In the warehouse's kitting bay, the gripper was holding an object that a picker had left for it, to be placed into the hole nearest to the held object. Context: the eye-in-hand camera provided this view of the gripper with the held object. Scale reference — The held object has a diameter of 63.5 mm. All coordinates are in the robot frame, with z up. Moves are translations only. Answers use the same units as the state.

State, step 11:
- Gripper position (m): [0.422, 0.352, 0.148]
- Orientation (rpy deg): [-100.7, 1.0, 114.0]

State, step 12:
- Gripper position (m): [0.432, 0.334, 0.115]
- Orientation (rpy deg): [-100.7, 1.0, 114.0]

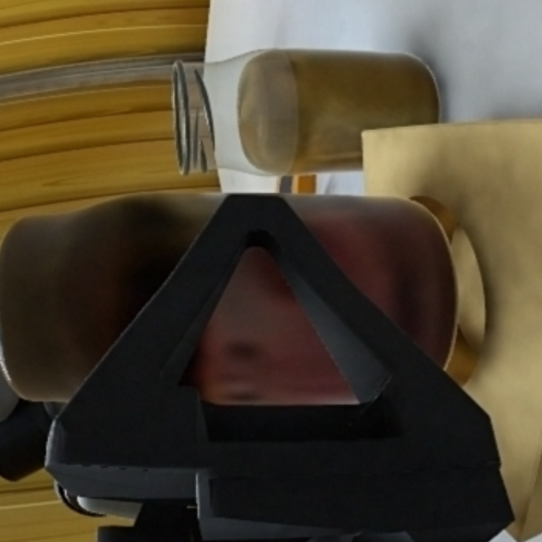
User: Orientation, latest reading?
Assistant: [-100.7, 1.0, 114.0]
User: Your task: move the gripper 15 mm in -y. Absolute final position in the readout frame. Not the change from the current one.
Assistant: [0.432, 0.319, 0.115]
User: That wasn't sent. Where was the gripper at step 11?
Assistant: [0.422, 0.352, 0.148]
